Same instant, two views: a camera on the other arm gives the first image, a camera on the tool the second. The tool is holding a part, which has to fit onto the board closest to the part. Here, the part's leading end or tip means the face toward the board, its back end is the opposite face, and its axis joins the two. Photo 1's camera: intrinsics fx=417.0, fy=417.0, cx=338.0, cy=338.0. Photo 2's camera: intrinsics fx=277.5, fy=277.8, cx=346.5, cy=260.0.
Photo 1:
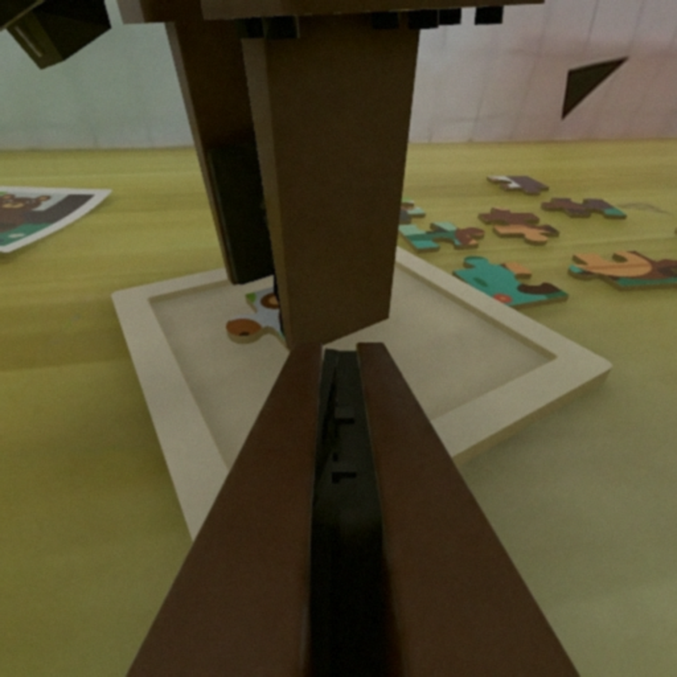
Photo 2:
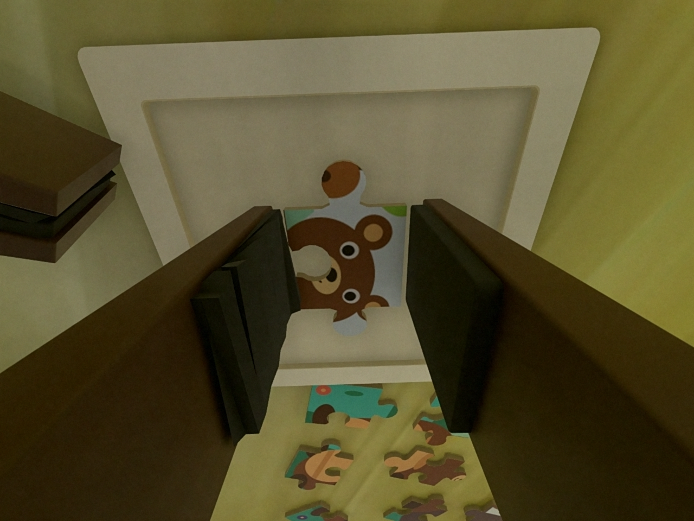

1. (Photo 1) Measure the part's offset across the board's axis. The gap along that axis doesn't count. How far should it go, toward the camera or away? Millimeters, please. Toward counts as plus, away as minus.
-2.8 mm
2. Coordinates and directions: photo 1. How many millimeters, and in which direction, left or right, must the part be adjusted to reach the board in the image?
5.7 mm, right
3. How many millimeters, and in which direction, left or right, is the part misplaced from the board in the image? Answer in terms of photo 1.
5.7 mm, left
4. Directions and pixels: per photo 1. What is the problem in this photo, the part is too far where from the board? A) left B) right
A
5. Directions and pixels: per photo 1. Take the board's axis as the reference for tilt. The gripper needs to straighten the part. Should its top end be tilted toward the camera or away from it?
away
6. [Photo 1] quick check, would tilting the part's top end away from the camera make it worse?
no
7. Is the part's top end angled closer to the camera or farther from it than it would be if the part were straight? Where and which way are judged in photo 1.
It's angled closer to the camera.
